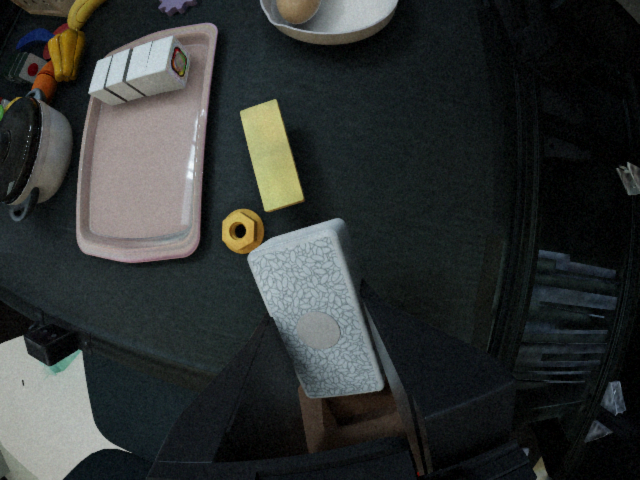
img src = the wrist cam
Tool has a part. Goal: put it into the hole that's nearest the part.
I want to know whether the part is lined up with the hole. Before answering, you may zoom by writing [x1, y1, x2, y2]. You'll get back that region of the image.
[180, 150, 510, 480]
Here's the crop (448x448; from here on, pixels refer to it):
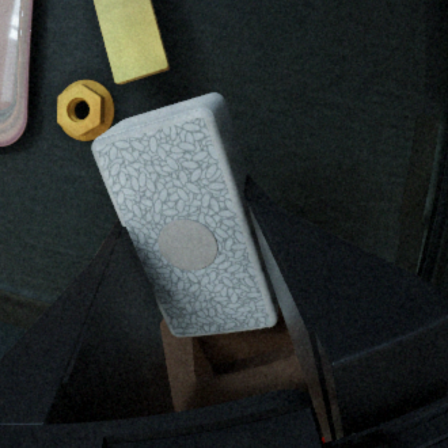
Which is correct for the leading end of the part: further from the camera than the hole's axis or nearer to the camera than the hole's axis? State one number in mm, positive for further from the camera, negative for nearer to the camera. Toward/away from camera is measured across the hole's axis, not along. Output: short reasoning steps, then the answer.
Leading end at (229, 313), hole at (241, 341)
Gap along the axis ≈ 16.9 mm
Pushed straight in, it lands at (239, 338)
Its miss has a component of 3.7 px further from the camera
Scale that way ≈ 2.16 px/mm
Offset = 3.7 / 2.16 = 1.7 mm
So: 1.7
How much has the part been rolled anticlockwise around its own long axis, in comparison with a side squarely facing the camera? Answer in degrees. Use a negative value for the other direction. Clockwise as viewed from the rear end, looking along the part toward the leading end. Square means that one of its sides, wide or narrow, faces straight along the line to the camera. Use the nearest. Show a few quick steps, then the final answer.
Across its leading end, its midline runs from (182, 318) to (279, 305)
Square to the camera, that would run from (181, 329) to (276, 294)
So it's rolled about 21° clockwise
So: -21
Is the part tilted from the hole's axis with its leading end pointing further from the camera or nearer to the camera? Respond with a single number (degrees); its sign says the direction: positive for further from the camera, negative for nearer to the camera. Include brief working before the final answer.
If it were straight, the part would be seen about 39° from end-on
It's seen about 52° from end-on
Its rear end leans 52 - 39 = 13° further from the camera, so its leading end points nearer to the camera
So: -13
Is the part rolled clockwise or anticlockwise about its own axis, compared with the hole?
clockwise
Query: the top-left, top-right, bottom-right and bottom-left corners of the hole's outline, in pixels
(191, 327), (283, 304), (297, 356), (194, 380)
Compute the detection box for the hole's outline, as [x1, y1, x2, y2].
[191, 304, 297, 380]
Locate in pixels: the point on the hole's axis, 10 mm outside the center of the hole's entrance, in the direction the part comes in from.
(235, 327)
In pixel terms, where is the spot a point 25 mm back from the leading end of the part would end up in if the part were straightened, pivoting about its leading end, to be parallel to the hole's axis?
(210, 265)
